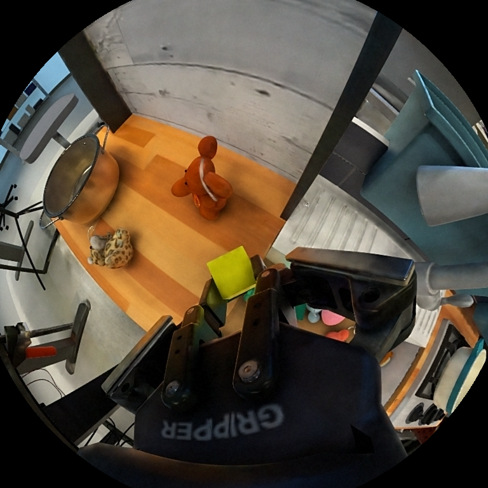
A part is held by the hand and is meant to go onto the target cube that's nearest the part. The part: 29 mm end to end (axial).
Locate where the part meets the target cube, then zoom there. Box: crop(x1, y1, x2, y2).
crop(180, 210, 280, 310)
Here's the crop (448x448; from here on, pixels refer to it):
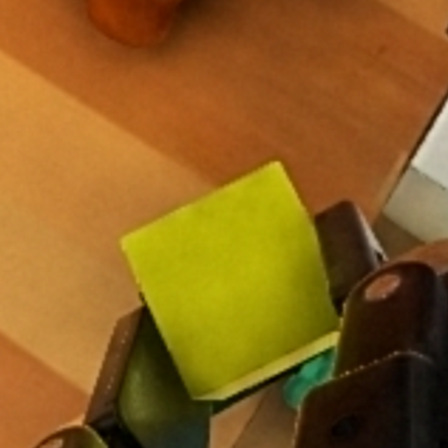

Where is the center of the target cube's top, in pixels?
(234, 321)

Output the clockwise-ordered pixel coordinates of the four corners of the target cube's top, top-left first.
(136, 293), (261, 221), (335, 347), (208, 419)

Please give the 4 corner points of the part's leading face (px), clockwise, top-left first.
(158, 267), (291, 201), (358, 332), (220, 400)

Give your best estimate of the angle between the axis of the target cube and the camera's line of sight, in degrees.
4.6°

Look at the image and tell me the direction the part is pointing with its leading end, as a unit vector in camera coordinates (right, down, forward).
[0.08, 0.29, 0.95]

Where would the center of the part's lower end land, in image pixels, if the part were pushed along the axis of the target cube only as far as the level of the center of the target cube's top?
(258, 300)

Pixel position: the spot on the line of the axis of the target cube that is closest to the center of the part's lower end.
(232, 322)

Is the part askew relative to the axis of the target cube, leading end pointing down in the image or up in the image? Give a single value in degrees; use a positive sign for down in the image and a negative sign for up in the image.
+6.9

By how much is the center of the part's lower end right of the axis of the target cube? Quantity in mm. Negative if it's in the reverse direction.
+4.6

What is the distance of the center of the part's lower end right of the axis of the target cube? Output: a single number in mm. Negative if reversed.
+4.6

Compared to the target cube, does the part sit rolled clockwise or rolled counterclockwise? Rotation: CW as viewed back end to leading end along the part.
Clockwise

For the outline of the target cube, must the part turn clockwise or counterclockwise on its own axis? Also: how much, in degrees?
Counterclockwise, 3.5°

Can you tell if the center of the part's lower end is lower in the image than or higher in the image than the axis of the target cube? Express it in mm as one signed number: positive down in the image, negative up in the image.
-4.2

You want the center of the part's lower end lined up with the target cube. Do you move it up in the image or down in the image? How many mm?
Down, 4.2 mm

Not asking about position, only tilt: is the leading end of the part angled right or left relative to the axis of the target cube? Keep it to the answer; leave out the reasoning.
Right
